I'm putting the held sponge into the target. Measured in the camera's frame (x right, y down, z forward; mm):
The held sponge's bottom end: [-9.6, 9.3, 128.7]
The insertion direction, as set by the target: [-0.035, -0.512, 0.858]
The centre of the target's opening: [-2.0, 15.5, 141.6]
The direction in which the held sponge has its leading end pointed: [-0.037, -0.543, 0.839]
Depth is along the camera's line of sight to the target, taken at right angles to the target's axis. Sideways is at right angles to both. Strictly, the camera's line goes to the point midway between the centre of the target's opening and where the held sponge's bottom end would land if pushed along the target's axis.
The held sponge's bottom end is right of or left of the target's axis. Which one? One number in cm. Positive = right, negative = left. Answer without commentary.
-0.8
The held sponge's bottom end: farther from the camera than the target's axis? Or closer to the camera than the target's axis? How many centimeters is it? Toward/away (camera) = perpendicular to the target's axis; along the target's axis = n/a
Closer, 1.2 cm
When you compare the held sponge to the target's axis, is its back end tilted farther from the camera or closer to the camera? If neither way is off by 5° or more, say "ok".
ok
